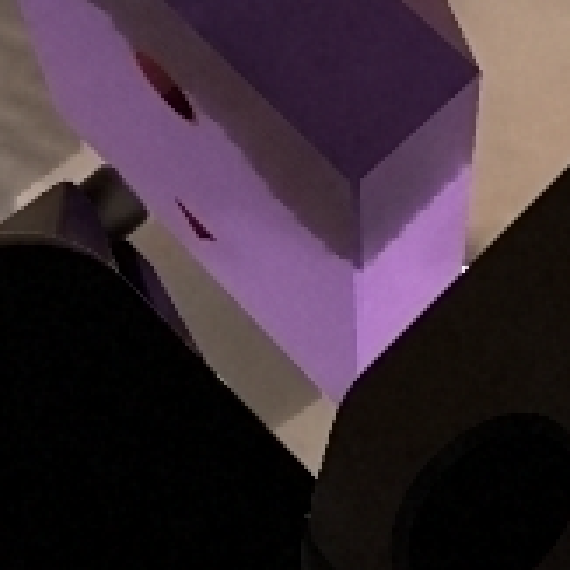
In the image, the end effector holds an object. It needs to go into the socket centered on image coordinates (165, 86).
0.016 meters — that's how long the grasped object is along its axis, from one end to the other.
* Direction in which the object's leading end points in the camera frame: [0.77, -0.64, 0.07]
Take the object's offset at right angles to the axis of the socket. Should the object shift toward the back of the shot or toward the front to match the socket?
Toward the back
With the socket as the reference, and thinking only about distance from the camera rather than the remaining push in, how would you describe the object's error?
Closer to the camera than the target
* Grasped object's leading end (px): (130, 187)
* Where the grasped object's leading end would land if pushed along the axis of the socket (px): (226, 105)
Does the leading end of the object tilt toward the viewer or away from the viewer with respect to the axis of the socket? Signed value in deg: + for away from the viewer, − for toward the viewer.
-12
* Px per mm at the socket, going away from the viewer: 2.1
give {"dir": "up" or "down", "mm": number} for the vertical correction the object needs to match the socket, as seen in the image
{"dir": "up", "mm": 5.4}
